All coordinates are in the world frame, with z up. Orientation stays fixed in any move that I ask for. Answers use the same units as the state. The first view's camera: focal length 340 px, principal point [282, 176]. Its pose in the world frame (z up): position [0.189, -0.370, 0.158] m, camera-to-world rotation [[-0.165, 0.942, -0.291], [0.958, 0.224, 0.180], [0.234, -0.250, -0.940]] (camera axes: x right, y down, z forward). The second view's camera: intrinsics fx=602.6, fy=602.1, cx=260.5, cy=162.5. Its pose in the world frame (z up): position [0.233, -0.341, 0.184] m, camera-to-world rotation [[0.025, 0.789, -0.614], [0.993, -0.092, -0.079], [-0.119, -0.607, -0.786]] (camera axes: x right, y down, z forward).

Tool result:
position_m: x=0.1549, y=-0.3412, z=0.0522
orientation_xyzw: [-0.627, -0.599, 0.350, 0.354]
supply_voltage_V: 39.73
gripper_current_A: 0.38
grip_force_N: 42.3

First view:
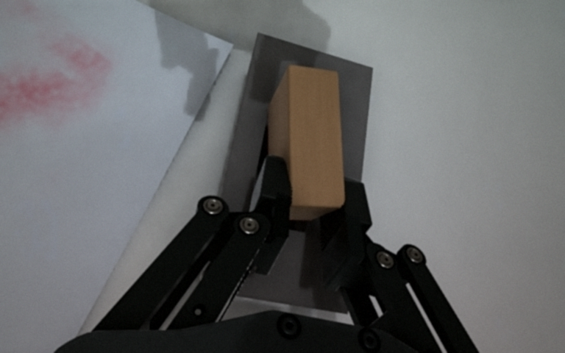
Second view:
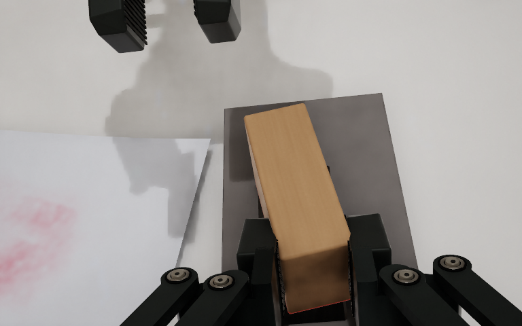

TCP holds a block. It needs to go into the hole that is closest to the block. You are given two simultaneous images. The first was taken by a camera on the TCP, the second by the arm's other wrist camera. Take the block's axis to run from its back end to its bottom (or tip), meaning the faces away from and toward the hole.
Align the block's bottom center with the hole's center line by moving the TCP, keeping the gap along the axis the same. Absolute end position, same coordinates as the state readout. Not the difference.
x=0.1552, y=-0.3417, z=0.0522
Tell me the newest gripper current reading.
0.38 A
